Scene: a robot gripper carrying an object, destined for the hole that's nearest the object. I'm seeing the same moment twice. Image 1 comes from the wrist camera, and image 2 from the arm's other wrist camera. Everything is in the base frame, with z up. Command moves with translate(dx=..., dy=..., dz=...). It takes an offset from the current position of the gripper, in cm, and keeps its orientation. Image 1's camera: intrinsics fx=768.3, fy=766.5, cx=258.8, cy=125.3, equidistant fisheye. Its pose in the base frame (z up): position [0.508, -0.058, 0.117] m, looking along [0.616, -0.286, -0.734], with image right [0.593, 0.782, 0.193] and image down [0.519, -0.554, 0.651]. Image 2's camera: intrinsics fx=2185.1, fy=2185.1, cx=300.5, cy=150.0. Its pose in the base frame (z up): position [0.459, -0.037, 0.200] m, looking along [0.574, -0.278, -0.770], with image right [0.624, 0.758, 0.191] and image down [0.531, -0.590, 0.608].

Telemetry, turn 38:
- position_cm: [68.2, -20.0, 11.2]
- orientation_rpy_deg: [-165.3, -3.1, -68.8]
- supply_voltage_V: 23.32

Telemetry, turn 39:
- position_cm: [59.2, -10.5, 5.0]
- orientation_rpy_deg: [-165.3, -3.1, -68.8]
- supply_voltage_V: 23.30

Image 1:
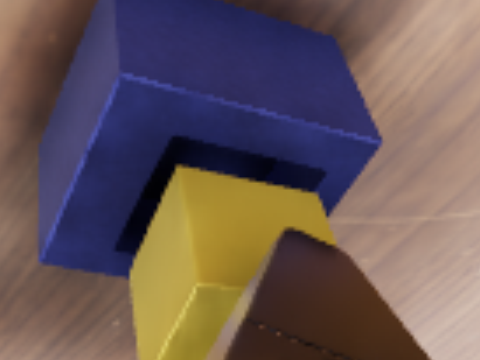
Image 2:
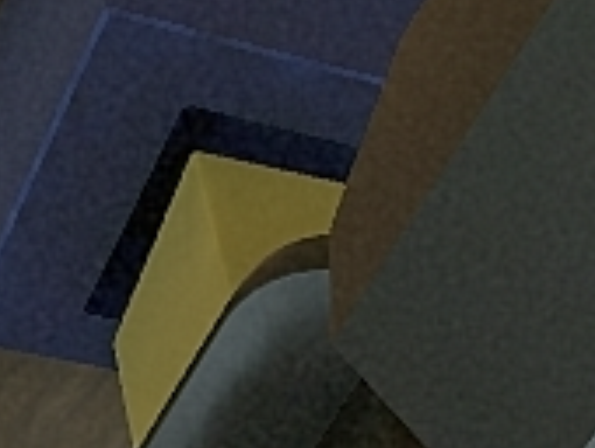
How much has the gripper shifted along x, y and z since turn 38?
[-9.0, 9.5, -6.2]

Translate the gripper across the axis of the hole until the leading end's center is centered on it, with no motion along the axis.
translate(dx=0.0, dy=0.0, dz=0.0)
